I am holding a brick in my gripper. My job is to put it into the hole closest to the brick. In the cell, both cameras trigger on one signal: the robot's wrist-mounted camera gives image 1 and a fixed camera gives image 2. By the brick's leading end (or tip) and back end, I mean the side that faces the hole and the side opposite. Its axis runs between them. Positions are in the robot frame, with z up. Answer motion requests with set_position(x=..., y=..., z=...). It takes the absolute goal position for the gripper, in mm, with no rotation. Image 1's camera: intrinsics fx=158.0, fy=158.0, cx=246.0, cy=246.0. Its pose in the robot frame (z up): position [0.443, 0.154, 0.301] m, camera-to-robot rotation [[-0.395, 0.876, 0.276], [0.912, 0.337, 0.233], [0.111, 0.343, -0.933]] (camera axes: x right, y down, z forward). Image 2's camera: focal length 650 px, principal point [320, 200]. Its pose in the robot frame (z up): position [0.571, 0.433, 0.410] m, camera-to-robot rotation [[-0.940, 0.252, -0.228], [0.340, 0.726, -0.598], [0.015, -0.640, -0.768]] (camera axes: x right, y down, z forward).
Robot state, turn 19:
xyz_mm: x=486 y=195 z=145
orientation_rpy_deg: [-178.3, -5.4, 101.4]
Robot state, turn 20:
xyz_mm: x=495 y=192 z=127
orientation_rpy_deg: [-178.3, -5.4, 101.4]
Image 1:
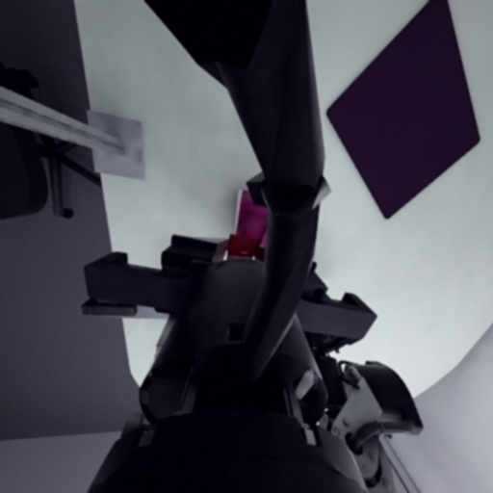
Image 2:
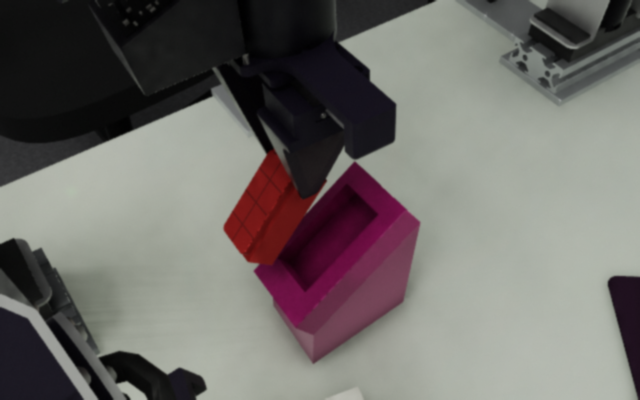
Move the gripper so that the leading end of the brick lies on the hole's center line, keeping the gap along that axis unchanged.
set_position(x=490, y=205, z=130)
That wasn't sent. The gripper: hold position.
set_position(x=495, y=192, z=127)
